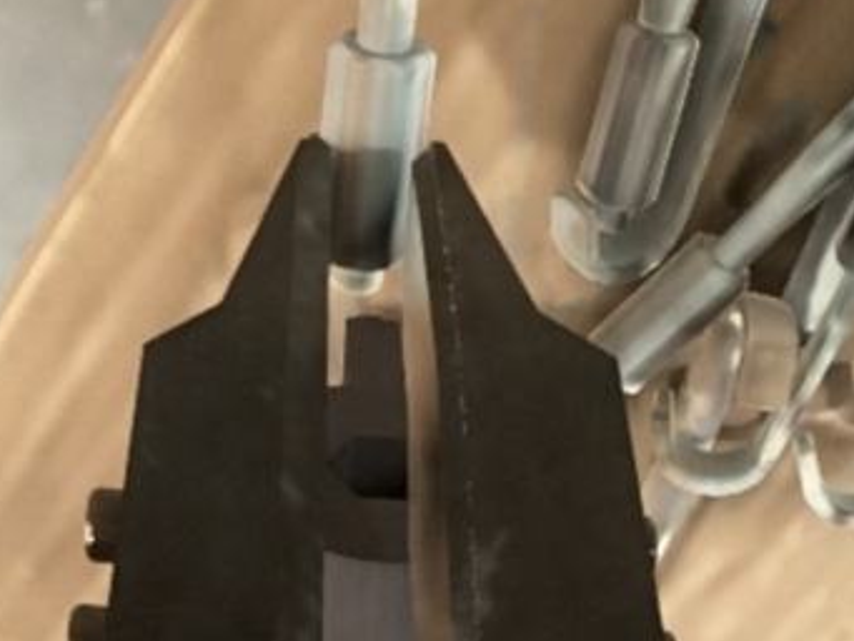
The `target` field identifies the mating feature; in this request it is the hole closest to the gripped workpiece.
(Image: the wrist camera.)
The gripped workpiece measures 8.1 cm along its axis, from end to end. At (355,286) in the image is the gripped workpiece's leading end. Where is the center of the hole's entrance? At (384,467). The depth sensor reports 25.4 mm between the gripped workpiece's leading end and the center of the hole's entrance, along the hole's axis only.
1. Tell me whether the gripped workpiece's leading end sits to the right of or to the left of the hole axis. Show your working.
Leading end at (355,286), hole at (384,467)
Gap along the axis ≈ 25.4 mm
Pushed straight in, it lands at (332,511)
Its miss has a component of 47.0 px left
Scale that way ≈ 10.36 px/mm
Offset = 47.0 / 10.36 = 4.5 mm
=> left

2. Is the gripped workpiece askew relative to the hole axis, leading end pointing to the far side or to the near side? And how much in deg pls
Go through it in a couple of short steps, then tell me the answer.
If it were straight, the gripped workpiece would be seen about 60° from end-on
It's seen about 59° from end-on
Its back end leans 60 - 59 = 1° to the near side, so its leading end points to the far side
=> far side, 1°

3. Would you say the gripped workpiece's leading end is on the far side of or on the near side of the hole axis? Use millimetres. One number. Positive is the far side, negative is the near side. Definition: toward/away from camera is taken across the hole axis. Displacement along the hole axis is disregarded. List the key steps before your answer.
Leading end at (355,286), hole at (384,467)
Gap along the axis ≈ 25.4 mm
Pushed straight in, it lands at (332,511)
Its miss has a component of 49.6 px to the near side
Scale that way ≈ 6.08 px/mm
Offset = 49.6 / 6.08 = 8.2 mm
=> -8.2
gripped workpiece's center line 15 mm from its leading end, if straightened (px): (370,134)
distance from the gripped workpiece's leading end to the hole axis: 9.3 mm
